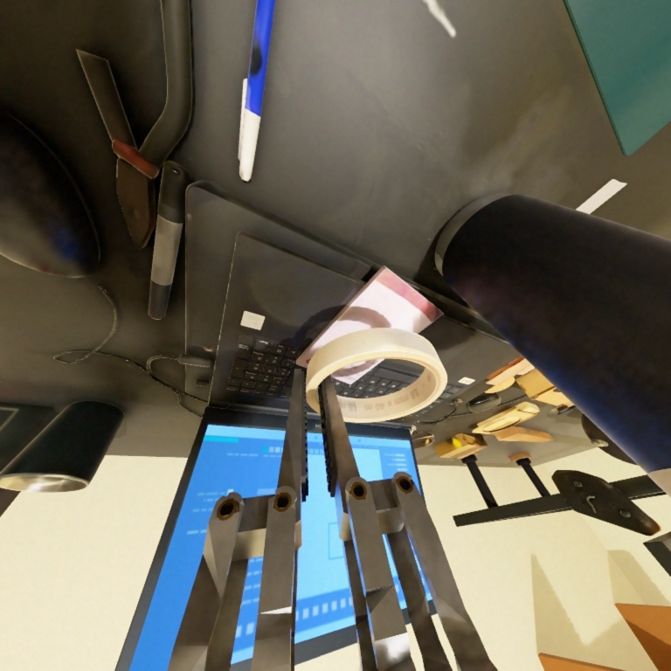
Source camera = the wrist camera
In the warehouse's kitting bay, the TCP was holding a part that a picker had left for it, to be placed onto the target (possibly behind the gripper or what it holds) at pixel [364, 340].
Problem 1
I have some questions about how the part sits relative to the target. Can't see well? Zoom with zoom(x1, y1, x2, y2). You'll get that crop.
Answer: zoom(120, 40, 530, 450)
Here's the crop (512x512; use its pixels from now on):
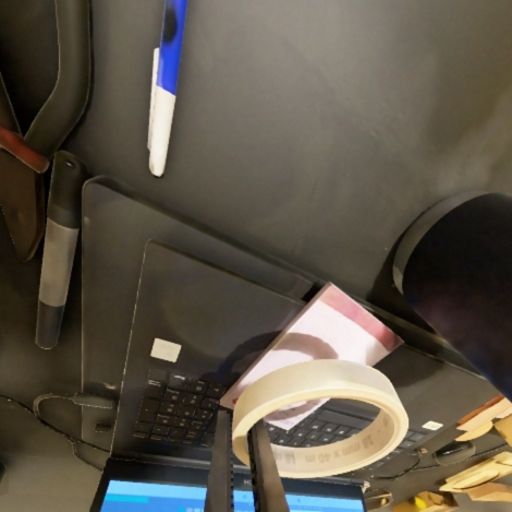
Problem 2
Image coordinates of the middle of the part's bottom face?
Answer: (312,415)
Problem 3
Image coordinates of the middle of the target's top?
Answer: (304,375)
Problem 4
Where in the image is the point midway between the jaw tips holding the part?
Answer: (239,427)
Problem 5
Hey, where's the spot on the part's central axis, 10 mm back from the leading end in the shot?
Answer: (314,428)
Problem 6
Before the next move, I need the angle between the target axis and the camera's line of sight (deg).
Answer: 48
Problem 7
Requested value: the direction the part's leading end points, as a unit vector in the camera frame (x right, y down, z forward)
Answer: [-0.02, -0.69, 0.72]
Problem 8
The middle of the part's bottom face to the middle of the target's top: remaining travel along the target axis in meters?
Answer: 0.0559 m
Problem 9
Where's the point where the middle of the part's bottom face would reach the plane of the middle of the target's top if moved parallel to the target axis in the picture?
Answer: (295,356)
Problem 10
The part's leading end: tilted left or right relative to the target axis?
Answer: right
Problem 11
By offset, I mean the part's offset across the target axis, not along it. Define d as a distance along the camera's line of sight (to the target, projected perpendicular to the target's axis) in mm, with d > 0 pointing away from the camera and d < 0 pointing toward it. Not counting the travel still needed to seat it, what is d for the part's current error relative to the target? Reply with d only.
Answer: -24.7
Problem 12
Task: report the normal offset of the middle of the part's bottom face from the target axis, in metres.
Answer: 0.0249
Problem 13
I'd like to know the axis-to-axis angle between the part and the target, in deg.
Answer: 5
